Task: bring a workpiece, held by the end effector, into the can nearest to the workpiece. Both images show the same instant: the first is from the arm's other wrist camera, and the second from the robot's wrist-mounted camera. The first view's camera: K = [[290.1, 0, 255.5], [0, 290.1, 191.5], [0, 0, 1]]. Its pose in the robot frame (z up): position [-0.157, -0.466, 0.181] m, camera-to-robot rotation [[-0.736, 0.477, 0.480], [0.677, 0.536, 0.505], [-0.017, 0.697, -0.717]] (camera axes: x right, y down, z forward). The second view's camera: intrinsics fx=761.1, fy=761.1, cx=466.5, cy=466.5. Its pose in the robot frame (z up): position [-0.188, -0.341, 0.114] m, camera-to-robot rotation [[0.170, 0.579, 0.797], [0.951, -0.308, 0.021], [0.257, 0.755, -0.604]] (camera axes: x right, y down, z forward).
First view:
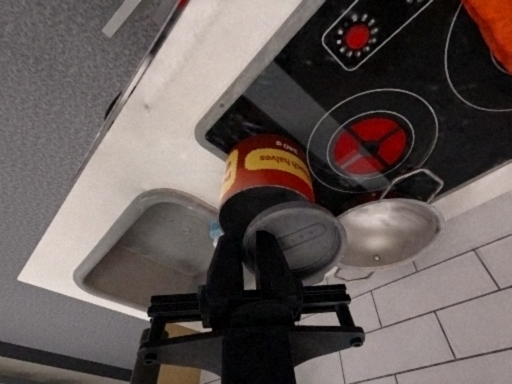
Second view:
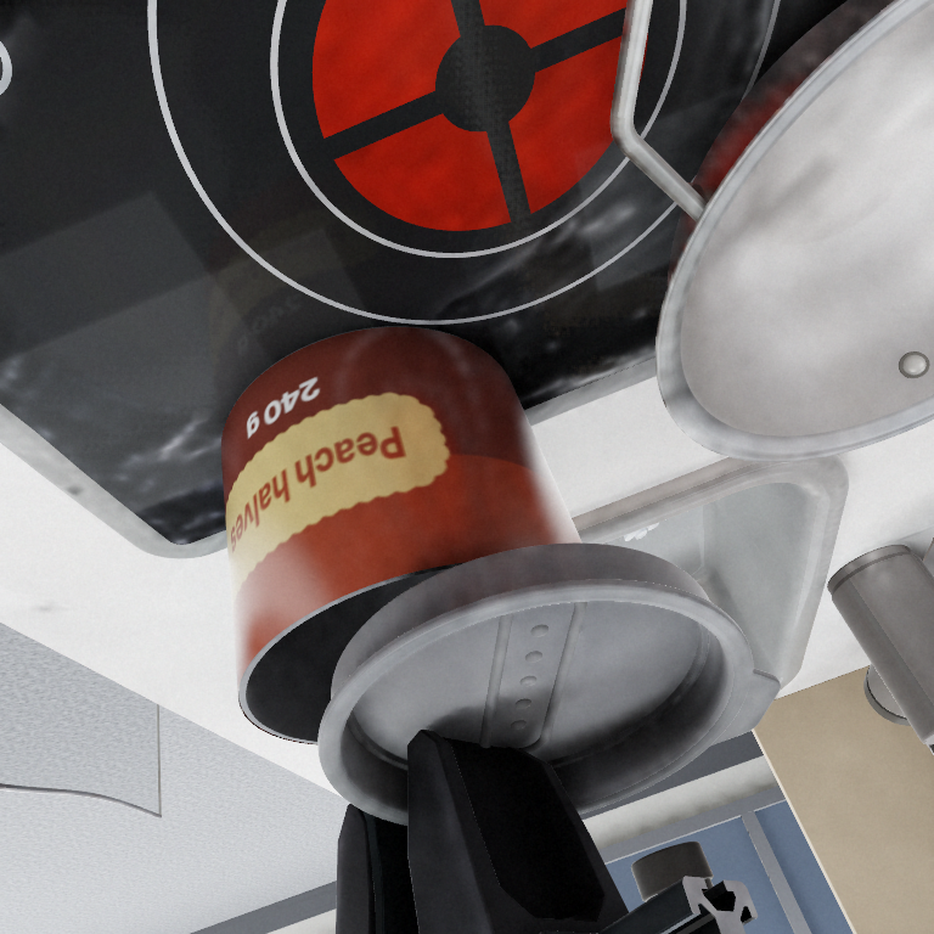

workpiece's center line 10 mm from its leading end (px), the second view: [540, 729]
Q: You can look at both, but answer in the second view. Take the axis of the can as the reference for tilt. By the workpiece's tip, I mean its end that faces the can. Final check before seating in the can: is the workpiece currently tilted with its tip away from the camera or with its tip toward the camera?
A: It is tilted with its tip 10° away from the camera.
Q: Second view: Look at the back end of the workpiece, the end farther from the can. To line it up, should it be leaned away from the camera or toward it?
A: Away
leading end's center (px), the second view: [526, 672]
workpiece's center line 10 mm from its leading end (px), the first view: [294, 250]
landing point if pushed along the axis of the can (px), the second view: [509, 621]
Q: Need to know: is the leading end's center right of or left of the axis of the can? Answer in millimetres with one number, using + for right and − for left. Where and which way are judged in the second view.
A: +15
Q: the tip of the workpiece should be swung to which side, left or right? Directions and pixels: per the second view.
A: left
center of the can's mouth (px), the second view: [432, 666]
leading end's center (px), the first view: [291, 239]
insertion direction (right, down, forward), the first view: [0.02, -0.70, 0.72]
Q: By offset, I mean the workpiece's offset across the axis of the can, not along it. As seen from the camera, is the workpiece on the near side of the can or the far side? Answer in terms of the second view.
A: near
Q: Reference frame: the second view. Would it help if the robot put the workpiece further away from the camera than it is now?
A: Yes
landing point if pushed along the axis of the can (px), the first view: [290, 227]
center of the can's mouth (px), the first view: [267, 221]
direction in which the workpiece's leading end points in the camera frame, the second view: [-0.16, -0.65, 0.74]
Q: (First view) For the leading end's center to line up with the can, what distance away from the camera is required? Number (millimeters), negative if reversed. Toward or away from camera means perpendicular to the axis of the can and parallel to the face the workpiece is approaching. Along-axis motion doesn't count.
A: -8
